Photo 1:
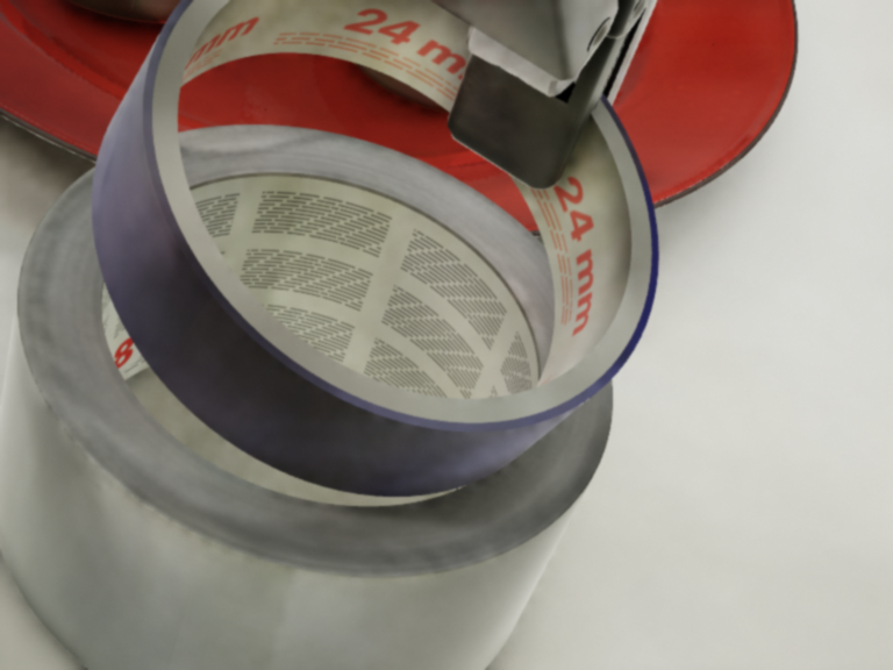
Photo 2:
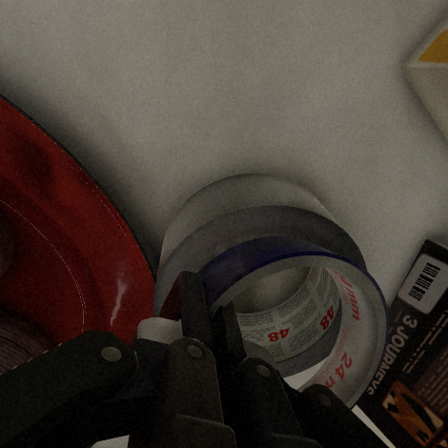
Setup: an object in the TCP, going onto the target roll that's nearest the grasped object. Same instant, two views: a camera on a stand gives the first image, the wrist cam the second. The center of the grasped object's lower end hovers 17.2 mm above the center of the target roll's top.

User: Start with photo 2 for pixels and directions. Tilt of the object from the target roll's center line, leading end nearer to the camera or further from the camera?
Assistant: further
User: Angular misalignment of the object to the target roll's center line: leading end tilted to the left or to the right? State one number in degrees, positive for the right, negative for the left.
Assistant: -16
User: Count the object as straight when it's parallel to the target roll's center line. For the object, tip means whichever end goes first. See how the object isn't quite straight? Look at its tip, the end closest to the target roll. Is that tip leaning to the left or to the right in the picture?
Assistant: Left
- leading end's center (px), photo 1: [351, 249]
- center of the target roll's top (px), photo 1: [328, 325]
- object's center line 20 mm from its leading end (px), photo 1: [403, 186]
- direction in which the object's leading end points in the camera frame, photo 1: [-0.45, 0.44, 0.78]
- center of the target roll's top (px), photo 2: [263, 310]
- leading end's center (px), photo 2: [267, 334]
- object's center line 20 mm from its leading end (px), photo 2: [287, 357]
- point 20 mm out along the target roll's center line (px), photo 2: [270, 337]
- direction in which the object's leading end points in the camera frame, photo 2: [-0.33, -0.38, 0.86]
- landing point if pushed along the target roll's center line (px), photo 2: [261, 311]
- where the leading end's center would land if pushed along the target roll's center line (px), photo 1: [326, 321]
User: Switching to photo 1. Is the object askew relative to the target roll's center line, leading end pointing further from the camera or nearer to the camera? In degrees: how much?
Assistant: further, 12°
